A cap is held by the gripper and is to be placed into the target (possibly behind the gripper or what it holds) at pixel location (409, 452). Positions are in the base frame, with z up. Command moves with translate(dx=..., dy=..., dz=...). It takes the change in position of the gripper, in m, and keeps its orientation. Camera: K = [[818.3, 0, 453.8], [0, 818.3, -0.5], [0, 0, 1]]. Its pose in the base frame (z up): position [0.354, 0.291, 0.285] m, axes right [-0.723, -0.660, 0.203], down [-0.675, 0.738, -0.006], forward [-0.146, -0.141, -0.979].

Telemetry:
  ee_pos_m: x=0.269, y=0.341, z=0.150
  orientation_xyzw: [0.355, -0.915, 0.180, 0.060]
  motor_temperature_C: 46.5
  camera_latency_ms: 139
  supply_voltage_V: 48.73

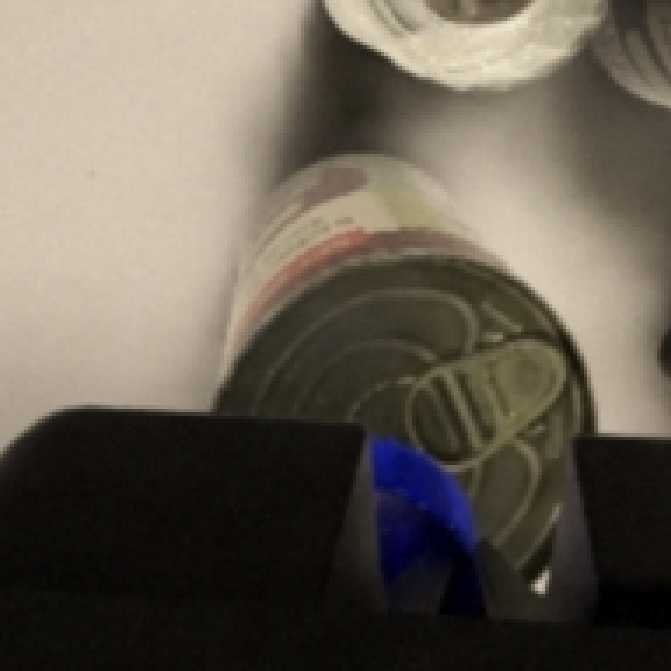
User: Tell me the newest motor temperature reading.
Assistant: 46.5 C
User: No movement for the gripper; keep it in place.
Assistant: translate(dx=0.000, dy=0.000, dz=0.000)
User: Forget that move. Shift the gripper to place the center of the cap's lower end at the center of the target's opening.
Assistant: translate(dx=-0.002, dy=-0.012, dz=-0.010)
